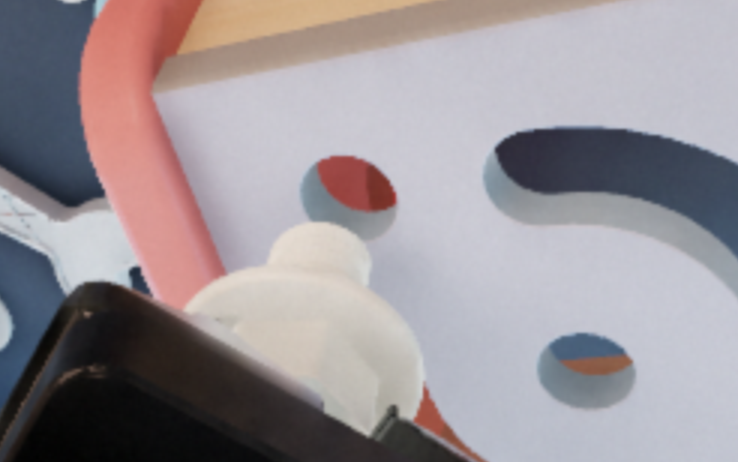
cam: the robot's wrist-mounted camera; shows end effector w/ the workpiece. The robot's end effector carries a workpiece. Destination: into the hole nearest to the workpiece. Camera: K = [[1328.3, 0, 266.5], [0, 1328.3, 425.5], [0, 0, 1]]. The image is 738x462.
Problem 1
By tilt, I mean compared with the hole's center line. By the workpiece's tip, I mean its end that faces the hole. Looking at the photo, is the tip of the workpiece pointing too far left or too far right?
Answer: It's pointing too far left.

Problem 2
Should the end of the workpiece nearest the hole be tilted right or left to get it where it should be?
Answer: right

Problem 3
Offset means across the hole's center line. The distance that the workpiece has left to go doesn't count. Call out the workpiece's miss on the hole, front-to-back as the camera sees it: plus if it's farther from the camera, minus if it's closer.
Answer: -3 mm

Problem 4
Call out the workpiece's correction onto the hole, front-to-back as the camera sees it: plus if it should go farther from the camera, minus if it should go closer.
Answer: +3 mm

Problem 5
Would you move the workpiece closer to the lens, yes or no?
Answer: No

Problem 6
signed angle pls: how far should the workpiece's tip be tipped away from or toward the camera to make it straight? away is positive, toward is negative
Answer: -3°

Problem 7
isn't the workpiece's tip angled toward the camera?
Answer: no

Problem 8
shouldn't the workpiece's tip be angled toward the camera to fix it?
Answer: yes
